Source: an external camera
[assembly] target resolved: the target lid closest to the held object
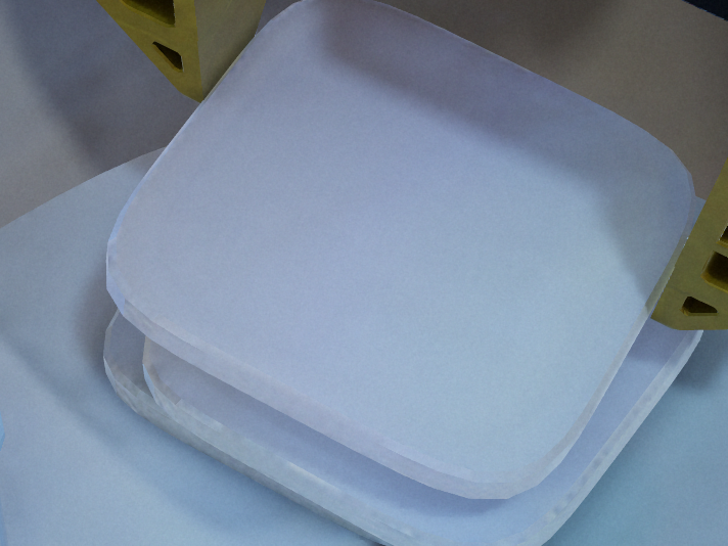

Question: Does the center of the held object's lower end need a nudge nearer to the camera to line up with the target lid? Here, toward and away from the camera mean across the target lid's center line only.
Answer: no
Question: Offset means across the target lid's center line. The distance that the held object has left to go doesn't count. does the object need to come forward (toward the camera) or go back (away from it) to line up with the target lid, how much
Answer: back, 5.6 mm
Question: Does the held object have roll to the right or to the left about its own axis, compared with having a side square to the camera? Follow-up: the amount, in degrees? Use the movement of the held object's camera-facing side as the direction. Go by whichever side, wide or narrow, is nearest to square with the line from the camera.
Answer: left, 15°
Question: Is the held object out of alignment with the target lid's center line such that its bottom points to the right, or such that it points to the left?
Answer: left
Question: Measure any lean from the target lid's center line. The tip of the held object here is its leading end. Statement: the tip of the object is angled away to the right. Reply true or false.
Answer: false
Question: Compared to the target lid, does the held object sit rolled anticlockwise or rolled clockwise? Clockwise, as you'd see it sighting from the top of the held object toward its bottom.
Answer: anticlockwise
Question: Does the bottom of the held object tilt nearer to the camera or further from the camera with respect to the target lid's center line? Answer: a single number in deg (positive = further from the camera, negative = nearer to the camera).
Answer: +5
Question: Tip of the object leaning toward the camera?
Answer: No
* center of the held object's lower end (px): (405,239)
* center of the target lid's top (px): (429,312)
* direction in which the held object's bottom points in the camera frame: [-0.13, 0.59, 0.80]
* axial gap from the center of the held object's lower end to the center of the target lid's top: 25.1 mm
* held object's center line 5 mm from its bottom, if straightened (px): (405,218)
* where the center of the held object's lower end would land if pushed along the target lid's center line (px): (405,337)
